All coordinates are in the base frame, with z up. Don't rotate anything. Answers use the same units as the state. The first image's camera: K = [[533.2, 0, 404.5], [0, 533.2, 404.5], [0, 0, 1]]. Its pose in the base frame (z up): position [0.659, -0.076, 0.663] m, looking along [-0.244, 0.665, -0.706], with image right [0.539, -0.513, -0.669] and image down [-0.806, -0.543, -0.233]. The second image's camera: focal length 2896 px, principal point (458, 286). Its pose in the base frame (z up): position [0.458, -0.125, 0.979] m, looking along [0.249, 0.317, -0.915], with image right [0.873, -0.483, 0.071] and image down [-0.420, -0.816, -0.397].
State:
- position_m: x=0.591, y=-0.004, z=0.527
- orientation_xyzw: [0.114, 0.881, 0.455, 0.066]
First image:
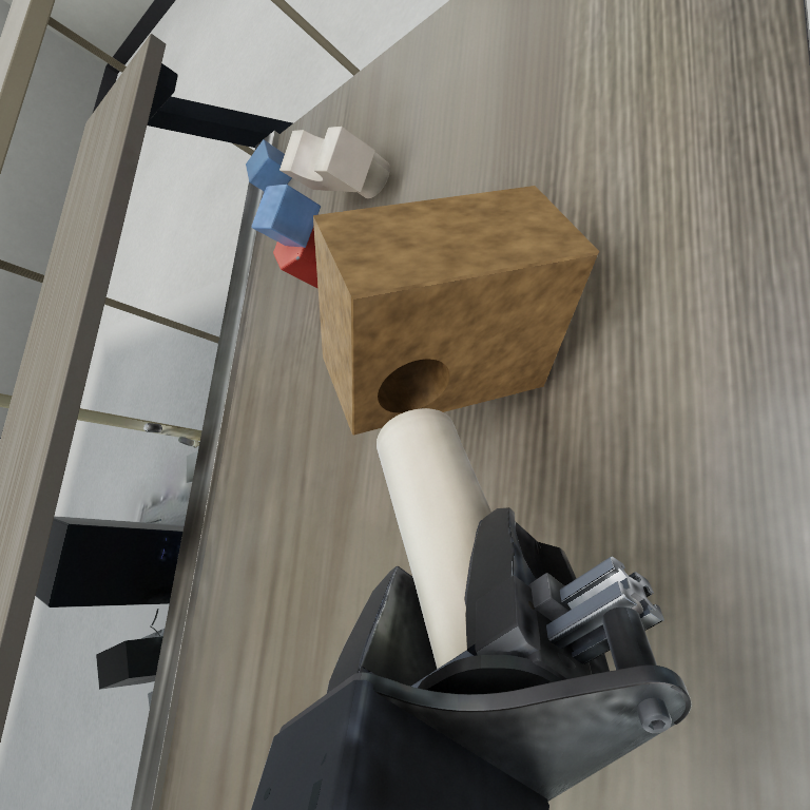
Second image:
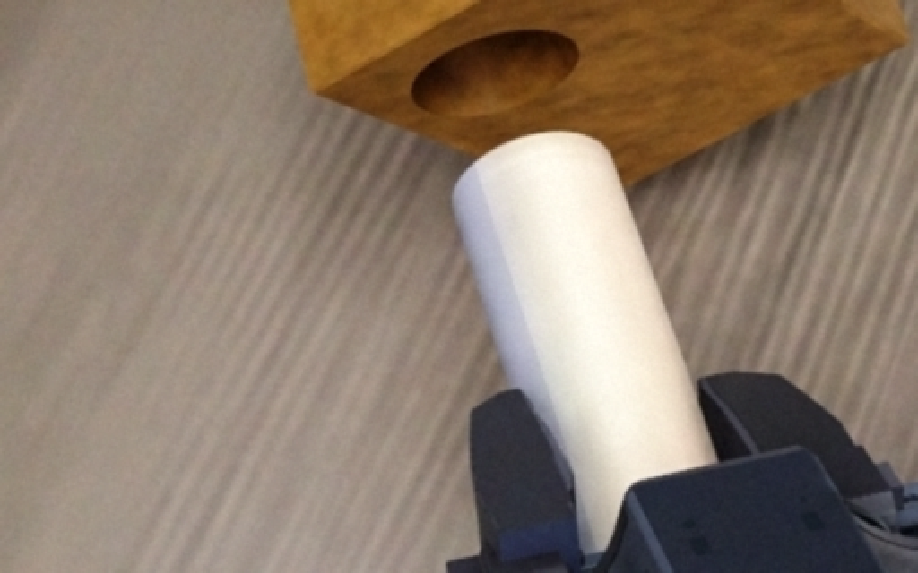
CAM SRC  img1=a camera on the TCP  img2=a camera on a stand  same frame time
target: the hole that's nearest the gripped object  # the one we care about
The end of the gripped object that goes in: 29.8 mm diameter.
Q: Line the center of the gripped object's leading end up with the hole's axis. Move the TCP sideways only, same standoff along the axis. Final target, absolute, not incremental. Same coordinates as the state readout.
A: x=0.593, y=-0.004, z=0.514
